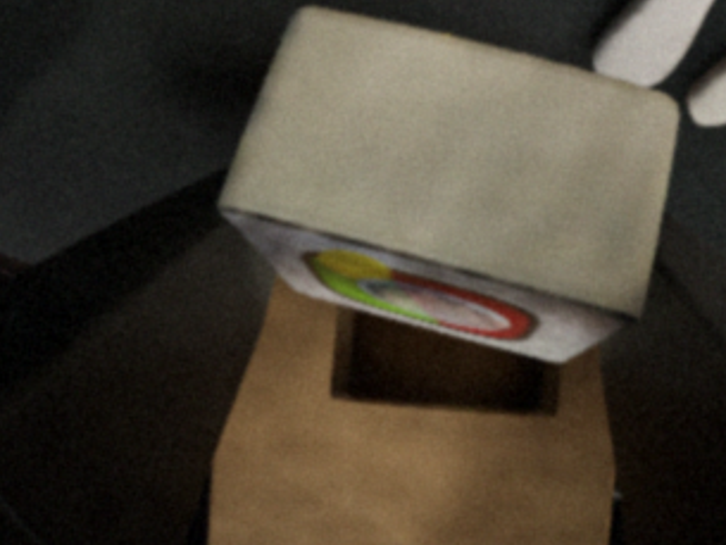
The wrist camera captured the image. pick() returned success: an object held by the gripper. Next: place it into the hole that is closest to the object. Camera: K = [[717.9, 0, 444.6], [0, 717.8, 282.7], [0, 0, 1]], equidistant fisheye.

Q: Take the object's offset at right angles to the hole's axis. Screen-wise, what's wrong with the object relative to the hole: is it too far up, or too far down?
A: It's too far up on the screen.
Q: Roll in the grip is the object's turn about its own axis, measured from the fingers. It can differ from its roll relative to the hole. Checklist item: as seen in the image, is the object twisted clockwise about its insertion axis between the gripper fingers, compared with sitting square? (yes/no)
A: Yes
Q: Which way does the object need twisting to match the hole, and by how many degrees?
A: Counterclockwise, 11.0°
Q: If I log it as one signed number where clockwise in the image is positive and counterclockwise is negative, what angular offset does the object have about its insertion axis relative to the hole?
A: 11.0°
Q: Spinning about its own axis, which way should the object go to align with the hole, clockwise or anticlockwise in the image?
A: It should go anticlockwise.
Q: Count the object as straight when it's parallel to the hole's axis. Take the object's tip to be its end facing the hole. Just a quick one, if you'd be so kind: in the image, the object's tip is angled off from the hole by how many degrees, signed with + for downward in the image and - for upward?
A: +4.7°
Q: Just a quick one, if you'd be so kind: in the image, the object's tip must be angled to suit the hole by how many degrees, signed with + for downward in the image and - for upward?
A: -4.7°
